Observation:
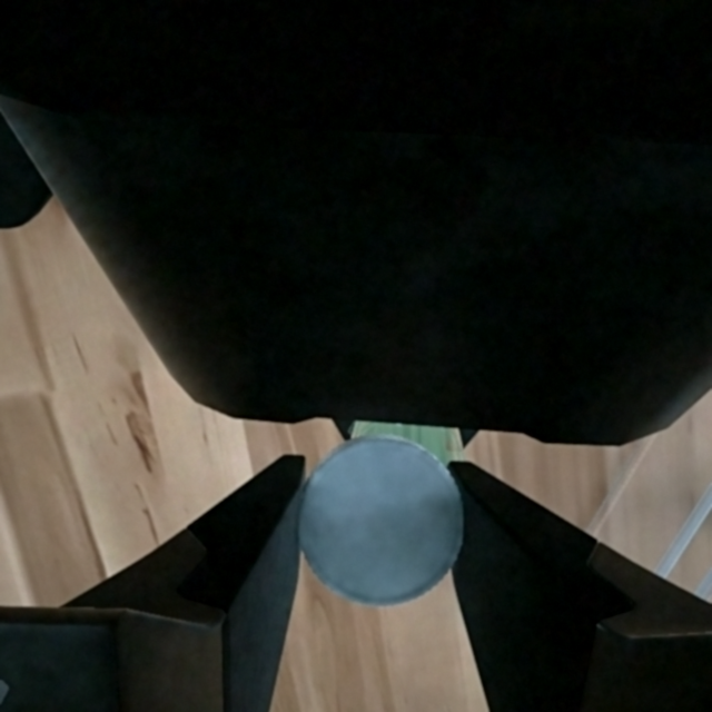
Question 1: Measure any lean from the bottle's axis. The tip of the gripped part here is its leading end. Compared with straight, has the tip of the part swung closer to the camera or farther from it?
farther
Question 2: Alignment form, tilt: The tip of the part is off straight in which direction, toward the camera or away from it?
The tip is off straight by 14° away from the camera.
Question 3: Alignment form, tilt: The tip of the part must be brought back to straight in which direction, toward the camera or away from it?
The tip must be brought back 14° toward the camera.
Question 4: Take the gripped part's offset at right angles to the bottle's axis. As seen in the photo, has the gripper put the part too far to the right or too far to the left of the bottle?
It has put it too far to the left.
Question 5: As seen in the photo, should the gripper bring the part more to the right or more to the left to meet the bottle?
It should bring it more to the right.
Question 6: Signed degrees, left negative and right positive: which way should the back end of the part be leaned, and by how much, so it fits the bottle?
-6°
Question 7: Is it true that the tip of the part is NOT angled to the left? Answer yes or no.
no
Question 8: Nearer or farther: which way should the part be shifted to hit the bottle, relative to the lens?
Nearer
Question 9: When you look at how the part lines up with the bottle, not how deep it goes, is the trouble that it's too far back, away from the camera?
Yes
